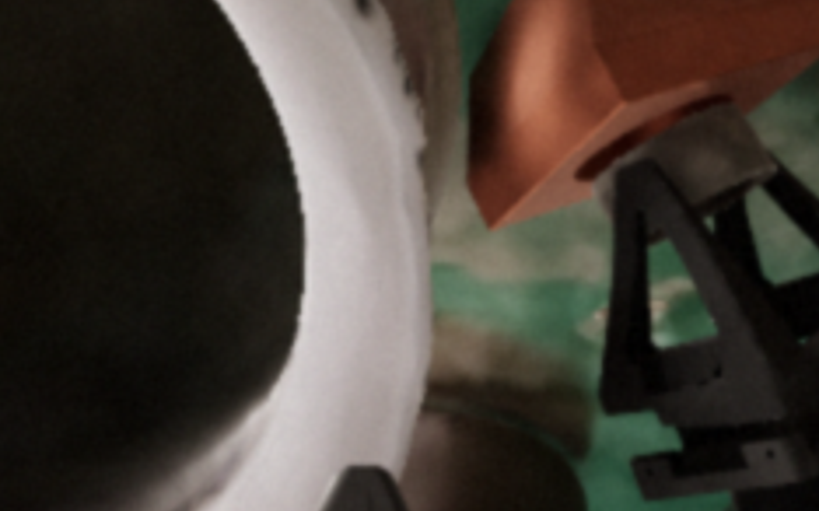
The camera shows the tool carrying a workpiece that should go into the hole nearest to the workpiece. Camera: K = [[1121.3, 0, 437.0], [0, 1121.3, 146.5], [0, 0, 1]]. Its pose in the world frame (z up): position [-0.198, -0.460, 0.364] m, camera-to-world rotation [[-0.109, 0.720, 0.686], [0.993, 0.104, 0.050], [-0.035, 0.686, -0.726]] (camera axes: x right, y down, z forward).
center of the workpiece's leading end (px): [663, 147]
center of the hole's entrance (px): [653, 139]
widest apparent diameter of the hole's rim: 178 px
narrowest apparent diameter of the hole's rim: 36 px
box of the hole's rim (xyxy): [574, 94, 733, 181]
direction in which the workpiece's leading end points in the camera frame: [-0.46, -0.85, 0.26]
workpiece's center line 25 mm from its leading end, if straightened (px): [697, 211]
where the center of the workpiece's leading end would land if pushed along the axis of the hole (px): [655, 132]

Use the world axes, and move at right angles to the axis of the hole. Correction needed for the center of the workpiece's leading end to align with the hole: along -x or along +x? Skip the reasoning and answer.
+x

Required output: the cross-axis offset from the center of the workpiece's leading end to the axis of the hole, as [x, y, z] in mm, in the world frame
[7.1, 1.4, -4.3]

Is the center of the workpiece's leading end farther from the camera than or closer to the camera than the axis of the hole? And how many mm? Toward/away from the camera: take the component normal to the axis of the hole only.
Can't tell exactly from this view: probably between 18.0 mm closer and 7.0 mm farther. A closer look or another angle would help.

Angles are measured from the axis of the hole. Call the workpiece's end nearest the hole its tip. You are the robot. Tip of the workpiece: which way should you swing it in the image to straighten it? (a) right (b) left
a

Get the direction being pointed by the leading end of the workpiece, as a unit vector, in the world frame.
[-0.38, -0.53, -0.76]

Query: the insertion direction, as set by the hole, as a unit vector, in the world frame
[-0.39, -0.48, -0.78]

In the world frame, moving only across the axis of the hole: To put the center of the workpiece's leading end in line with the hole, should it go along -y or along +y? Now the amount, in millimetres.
+y, 1.4 mm
